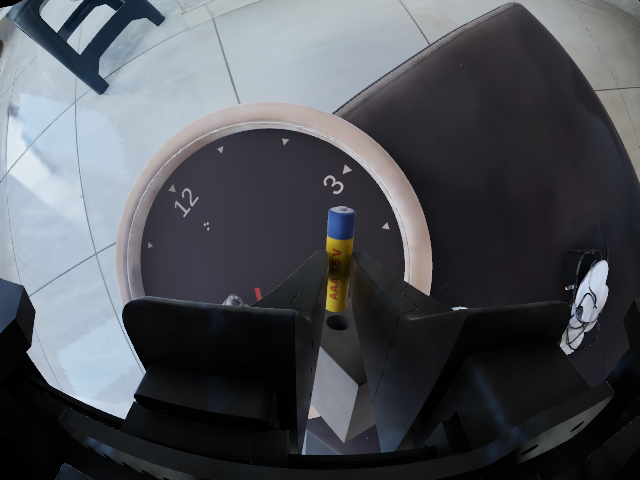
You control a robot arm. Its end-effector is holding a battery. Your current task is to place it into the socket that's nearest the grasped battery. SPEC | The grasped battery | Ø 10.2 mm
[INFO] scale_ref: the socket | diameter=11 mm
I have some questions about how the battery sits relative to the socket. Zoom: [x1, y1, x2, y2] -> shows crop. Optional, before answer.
[280, 210, 420, 350]
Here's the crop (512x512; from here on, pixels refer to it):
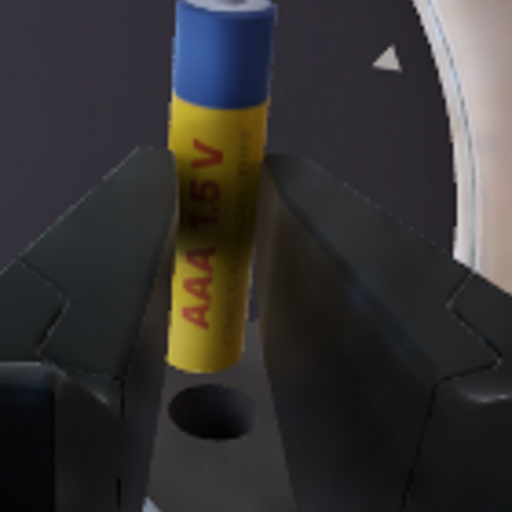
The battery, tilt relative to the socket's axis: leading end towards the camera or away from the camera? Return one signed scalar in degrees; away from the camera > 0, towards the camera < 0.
0.4
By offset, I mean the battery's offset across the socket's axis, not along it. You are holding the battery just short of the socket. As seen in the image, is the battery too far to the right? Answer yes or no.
No
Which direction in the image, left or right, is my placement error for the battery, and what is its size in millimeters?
Left, 2 mm
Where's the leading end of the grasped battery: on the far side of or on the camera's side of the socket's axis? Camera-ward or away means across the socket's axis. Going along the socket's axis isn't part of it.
Far side
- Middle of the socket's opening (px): (214, 411)
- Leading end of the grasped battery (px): (200, 351)
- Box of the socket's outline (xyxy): [168, 384, 259, 440]
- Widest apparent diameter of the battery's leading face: 86 px
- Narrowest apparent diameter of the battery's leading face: 49 px
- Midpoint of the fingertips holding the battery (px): (205, 196)
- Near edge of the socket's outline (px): (211, 440)
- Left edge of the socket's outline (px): (168, 407)
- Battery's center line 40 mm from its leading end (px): (225, 30)
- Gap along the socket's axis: 7 mm
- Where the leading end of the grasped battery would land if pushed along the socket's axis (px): (195, 395)
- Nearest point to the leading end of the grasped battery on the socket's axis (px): (218, 367)
